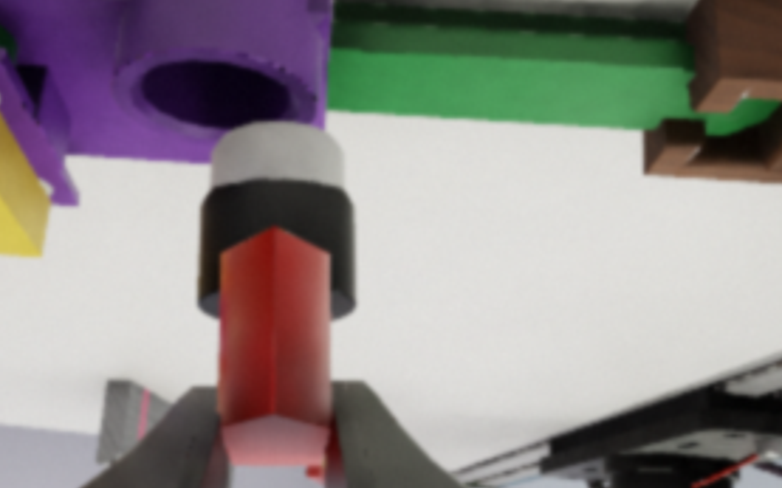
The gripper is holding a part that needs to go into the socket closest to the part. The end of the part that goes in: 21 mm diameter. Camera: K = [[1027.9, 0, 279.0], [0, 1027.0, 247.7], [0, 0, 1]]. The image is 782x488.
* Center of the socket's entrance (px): [214, 103]
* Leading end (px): [278, 146]
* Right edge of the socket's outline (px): [296, 112]
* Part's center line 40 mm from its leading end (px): [276, 399]
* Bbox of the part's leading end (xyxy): [213, 117, 342, 172]
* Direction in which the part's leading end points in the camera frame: [0.01, -0.95, 0.33]
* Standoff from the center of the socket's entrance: 8.7 mm
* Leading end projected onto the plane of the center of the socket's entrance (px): [282, 97]
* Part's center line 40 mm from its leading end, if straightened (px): [255, 397]
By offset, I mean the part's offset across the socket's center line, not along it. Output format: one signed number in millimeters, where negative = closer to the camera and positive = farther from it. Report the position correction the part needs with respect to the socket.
4.6
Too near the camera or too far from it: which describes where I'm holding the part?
Too near the camera.
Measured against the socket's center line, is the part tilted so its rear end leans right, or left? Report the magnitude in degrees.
Right, 4.2°
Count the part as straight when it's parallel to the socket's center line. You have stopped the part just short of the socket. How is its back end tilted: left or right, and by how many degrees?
Right, 4.2°
